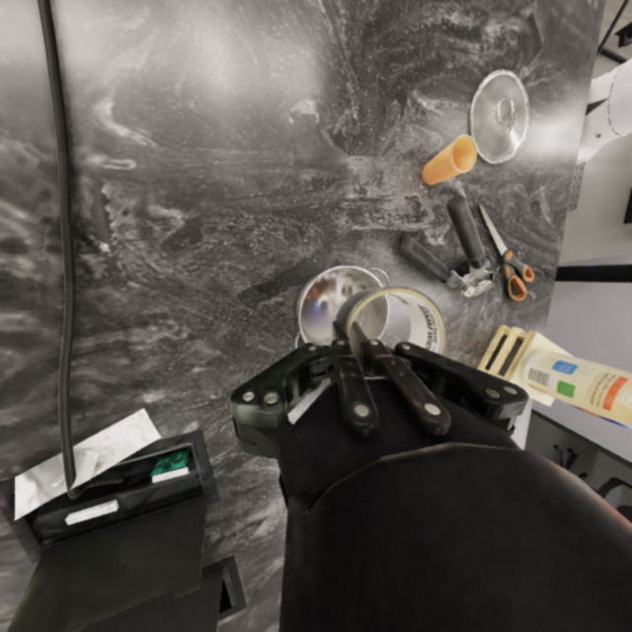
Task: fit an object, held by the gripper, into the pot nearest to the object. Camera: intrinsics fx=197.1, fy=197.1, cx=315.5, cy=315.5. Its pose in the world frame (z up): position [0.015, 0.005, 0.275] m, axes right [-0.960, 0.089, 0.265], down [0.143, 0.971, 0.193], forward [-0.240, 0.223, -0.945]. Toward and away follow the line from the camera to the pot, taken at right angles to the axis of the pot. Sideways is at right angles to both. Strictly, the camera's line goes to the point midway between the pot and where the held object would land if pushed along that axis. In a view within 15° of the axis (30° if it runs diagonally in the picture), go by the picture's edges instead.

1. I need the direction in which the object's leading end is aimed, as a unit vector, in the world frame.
[-0.22, 0.11, -0.97]
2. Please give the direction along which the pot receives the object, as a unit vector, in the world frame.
[0.00, 0.00, -1.00]
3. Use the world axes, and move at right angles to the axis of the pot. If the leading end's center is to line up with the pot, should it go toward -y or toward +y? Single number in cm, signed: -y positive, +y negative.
0.78
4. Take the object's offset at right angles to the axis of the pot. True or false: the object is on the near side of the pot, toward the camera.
False
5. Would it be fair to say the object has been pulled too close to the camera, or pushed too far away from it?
pushed
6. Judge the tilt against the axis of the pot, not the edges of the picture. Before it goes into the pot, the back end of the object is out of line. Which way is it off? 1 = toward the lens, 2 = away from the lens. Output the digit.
1
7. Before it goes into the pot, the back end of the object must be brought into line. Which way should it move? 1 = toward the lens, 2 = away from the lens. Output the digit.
2
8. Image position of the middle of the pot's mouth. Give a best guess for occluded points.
(346, 315)
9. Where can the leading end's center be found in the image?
(375, 329)
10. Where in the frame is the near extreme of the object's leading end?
(337, 312)
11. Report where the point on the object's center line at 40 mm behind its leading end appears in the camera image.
(390, 338)
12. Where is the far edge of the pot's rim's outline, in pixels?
(382, 332)
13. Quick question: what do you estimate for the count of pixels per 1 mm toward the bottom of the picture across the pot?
0.8
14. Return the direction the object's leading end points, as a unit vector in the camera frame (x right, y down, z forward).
[-0.04, -0.11, 0.99]
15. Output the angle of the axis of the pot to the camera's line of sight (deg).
27°
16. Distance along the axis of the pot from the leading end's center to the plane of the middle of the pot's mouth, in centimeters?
Can't tell exactly from this far: about 3.70 to 6.30 cm. A closer look would help.
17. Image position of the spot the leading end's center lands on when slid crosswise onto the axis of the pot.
(364, 324)
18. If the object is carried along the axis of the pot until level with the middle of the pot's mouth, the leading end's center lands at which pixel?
(355, 320)
